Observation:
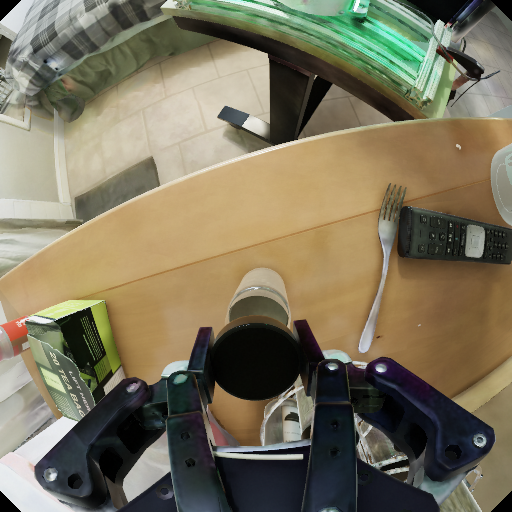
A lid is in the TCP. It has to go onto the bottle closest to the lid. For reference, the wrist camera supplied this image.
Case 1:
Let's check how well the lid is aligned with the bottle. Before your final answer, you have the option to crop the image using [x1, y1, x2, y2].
[160, 260, 330, 430]
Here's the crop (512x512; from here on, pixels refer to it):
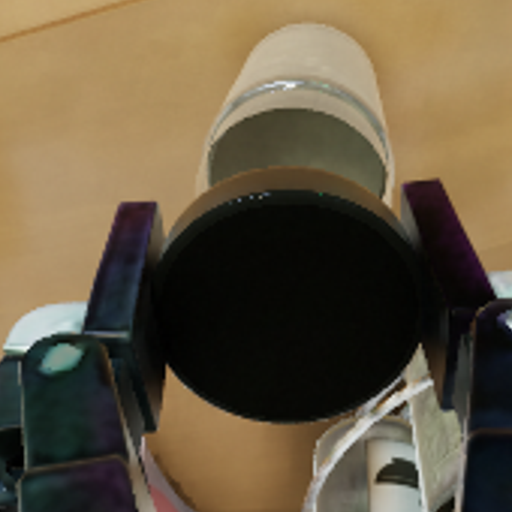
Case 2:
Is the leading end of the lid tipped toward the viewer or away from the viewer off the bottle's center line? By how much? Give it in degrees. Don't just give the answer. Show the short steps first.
If it were straight, the lid would be seen about 31° from end-on
It's seen about 28° from end-on
Its back end leans 31 - 28 = 3° toward the viewer, so its leading end points away from the viewer
Final answer: away, 3 degrees
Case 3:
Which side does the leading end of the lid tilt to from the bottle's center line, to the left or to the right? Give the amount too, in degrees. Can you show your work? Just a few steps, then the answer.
Leading end at (287, 285)
10 mm back along its center line: (288, 313)
If it were straight, that would be at (283, 315)
The difference has a component of 4.5 px to the right
At about 6.2 px/mm, that's 4.5 / 6.2 = 0.7 mm
Its back end leans asin(0.7 / 10) = 4° that way, so its leading end points to the left
Final answer: left, 4 degrees
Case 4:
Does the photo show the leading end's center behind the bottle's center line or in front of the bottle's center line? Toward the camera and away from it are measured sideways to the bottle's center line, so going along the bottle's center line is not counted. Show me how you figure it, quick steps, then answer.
Leading end at (287, 285), bottle at (295, 179)
Gap along the axis ≈ 33.6 mm
Pushed straight on, it lands at (297, 207)
Its miss has a component of 27.6 px away from the viewer
Scale that way ≈ 4.21 px/mm
Offset = 27.6 / 4.21 = 6.6 mm
Final answer: behind
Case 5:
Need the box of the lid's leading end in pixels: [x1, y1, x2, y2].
[158, 165, 415, 386]
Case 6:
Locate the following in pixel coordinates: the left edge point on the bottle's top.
(210, 167)
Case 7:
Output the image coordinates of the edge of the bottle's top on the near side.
(306, 97)
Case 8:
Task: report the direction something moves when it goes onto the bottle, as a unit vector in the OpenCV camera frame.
[0.06, -0.12, 0.99]
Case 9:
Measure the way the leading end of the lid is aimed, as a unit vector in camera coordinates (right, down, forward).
[-0.02, -0.08, 1.00]
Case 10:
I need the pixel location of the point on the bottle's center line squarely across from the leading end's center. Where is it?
(285, 252)
